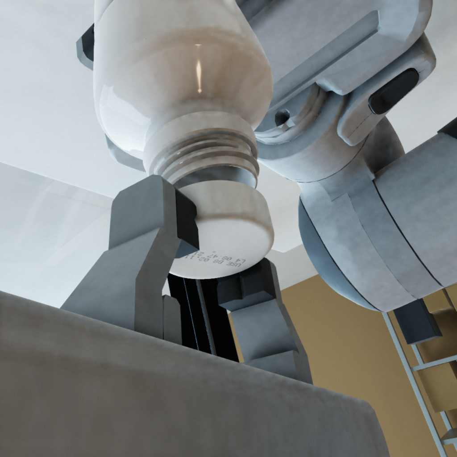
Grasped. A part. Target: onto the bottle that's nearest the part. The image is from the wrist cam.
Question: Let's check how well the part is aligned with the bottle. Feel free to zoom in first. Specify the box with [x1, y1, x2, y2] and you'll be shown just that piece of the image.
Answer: [90, 100, 290, 300]
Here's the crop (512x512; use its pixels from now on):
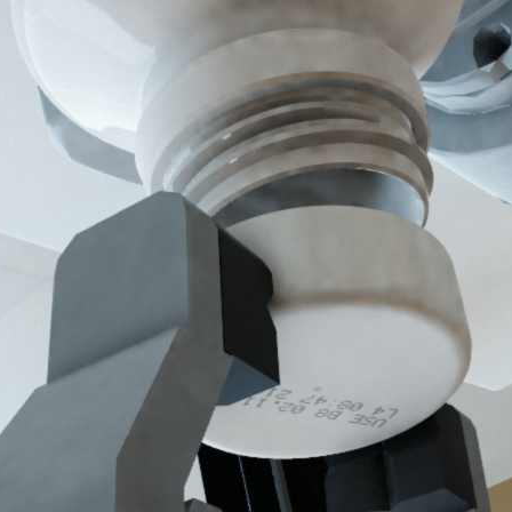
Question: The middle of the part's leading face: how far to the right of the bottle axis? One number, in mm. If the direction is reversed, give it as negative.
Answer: -2.4
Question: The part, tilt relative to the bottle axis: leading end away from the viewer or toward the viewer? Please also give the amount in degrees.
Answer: away, 8.3°
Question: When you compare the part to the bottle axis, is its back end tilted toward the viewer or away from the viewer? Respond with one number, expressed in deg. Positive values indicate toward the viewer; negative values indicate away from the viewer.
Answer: 8.3
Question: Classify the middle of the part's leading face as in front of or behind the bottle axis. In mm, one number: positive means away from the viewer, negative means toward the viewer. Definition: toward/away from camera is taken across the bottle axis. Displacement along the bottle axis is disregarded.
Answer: 0.1
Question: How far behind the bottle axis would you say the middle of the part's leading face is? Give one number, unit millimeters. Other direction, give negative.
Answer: 0.1
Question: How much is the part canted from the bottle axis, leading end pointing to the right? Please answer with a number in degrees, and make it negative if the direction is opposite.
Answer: 3.7
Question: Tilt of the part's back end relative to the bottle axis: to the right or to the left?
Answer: left
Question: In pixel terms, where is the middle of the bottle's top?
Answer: (309, 239)
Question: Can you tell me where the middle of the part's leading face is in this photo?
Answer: (305, 302)
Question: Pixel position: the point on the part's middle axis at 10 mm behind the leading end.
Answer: (317, 369)
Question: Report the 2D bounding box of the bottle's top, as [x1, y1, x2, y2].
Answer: [182, 162, 431, 302]
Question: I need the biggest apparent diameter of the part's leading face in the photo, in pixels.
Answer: 304 px
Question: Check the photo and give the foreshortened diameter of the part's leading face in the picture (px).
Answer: 176 px
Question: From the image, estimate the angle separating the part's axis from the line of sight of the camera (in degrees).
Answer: 55.0°
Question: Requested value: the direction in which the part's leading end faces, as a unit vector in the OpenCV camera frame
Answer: [-0.16, -0.82, 0.55]
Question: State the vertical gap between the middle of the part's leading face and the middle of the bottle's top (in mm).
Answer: 8.8 mm
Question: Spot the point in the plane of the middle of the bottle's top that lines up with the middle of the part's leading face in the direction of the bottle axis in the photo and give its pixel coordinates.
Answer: (291, 244)
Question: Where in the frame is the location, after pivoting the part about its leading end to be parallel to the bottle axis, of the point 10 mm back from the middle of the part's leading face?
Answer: (323, 373)
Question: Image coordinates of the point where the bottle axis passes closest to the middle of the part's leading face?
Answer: (324, 297)
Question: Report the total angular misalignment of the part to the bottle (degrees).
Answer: 9.1°
